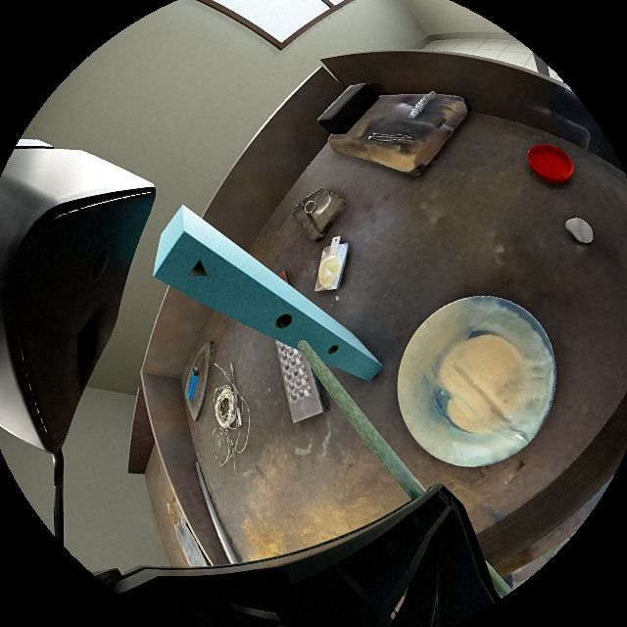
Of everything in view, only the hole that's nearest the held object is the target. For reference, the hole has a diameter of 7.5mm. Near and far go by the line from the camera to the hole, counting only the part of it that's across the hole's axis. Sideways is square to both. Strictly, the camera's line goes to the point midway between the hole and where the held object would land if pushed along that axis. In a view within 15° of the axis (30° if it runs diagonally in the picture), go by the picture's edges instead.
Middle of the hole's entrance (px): [284, 321]
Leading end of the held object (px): [300, 342]
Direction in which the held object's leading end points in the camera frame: [-0.51, -0.59, 0.63]
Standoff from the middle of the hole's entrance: 17 mm
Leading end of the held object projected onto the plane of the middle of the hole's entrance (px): [283, 317]
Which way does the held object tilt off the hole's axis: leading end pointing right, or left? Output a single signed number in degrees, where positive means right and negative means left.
0
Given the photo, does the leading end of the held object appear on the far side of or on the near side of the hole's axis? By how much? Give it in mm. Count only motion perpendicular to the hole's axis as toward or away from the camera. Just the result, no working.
Near side, 2 mm
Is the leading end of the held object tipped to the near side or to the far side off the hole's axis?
Near side
